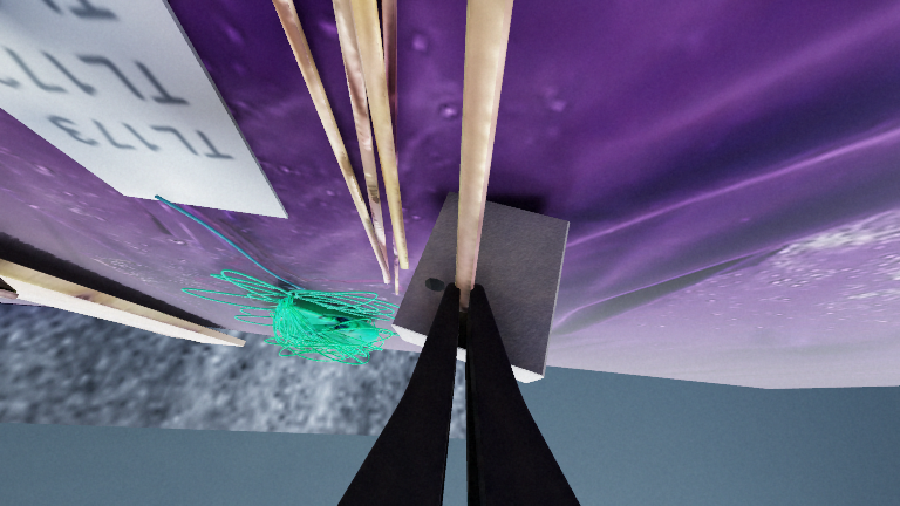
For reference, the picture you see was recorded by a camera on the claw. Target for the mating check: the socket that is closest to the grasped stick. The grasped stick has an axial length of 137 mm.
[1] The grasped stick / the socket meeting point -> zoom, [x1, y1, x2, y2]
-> [380, 250, 510, 380]
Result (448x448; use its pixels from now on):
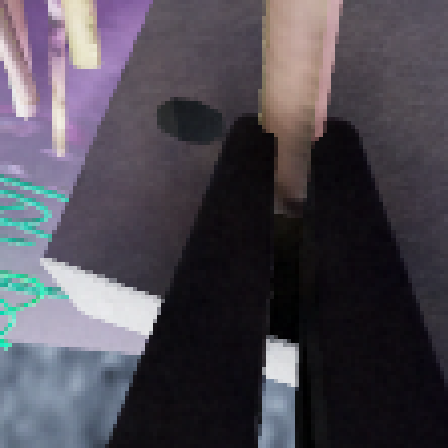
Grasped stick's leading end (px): [285, 200]
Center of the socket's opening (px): [190, 121]
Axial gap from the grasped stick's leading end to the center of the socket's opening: 1.0 mm
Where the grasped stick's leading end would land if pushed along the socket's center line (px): [284, 204]

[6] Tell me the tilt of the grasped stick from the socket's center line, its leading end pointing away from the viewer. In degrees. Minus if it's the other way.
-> -4

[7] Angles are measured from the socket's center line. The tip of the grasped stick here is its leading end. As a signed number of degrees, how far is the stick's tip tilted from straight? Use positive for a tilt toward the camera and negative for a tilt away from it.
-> +4°

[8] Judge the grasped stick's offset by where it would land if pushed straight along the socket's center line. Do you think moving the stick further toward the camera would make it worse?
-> Yes

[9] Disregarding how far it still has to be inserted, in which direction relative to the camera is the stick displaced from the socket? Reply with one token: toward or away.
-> toward
